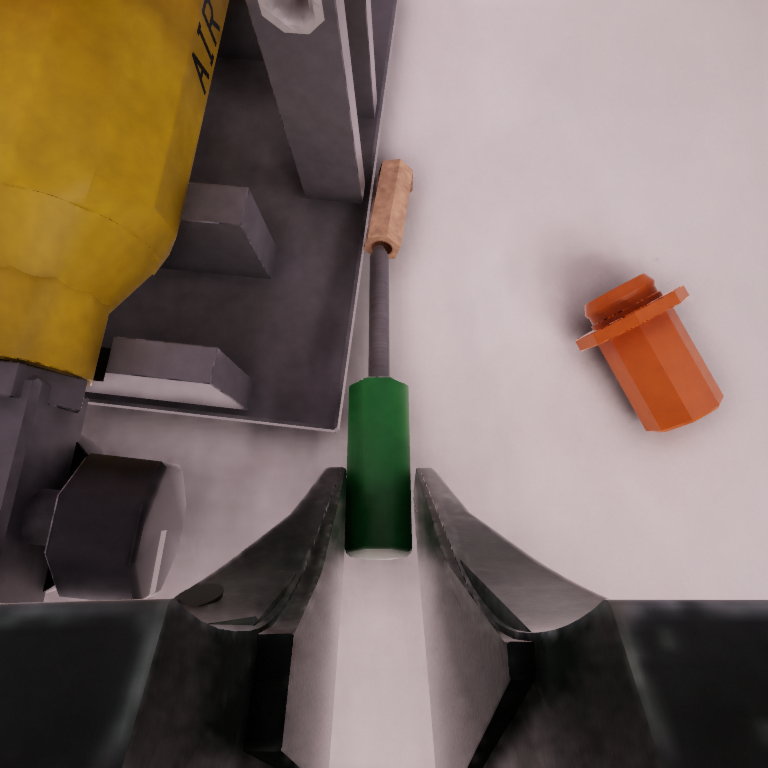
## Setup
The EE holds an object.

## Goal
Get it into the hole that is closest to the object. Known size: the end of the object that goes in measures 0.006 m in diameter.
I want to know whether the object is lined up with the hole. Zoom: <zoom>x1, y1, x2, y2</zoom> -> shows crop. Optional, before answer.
<zoom>320, 210, 450, 340</zoom>
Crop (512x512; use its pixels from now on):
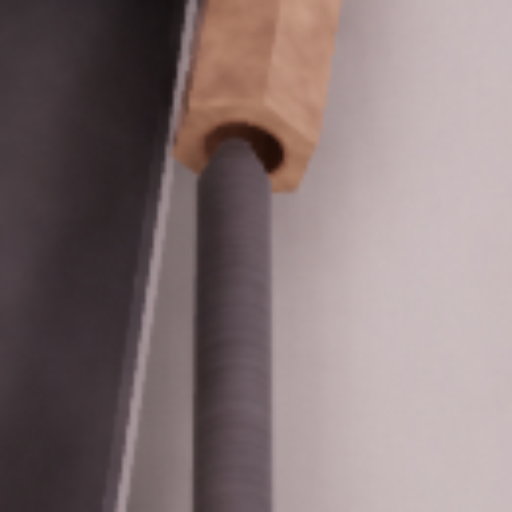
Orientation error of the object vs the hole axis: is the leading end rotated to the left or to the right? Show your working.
Leading end at (234, 146)
30 mm back along its center line: (233, 466)
If it were straight, that would be at (176, 462)
The difference has a component of 56.1 px to the right
At about 13.55 px/mm, that's 56.1 / 13.55 = 4.1 mm
Its back end leans asin(4.1 / 30) = 8° that way, so its leading end points to the left
So: left
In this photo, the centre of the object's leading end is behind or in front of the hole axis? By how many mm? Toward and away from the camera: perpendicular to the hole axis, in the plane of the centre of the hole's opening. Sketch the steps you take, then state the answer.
Leading end at (234, 146), hole at (243, 150)
Gap along the axis ≈ 1.3 mm
Pushed straight in, it lands at (236, 133)
Its miss has a component of 15.7 px toward the viewer
Scale that way ≈ 8.19 px/mm
Offset = 15.7 / 8.19 = 1.9 mm
So: 1.9 mm in front
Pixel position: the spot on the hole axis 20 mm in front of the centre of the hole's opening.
(207, 353)
